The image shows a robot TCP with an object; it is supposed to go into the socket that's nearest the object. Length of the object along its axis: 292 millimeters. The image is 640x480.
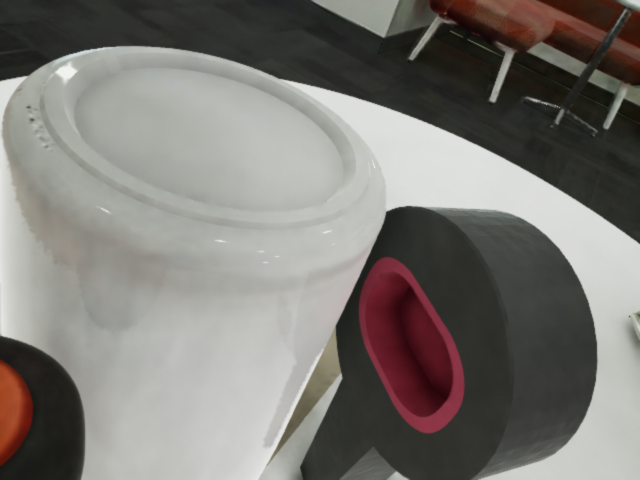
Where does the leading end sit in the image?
[84, 441]
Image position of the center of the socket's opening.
[403, 341]
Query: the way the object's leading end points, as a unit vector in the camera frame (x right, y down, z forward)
[0.87, 0.06, 0.48]
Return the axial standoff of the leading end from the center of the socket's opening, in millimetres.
79 mm
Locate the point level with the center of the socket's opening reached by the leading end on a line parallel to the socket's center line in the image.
[448, 380]
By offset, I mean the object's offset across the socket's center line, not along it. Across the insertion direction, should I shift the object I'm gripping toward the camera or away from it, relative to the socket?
I should shift it away from the camera.
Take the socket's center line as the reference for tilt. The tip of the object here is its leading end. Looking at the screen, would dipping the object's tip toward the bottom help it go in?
No
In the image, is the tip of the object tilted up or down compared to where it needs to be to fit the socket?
down
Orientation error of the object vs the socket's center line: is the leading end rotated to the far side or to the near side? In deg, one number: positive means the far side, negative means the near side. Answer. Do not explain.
1
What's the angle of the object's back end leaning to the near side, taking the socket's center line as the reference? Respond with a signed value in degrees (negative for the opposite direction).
1
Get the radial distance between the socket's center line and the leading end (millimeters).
19 mm
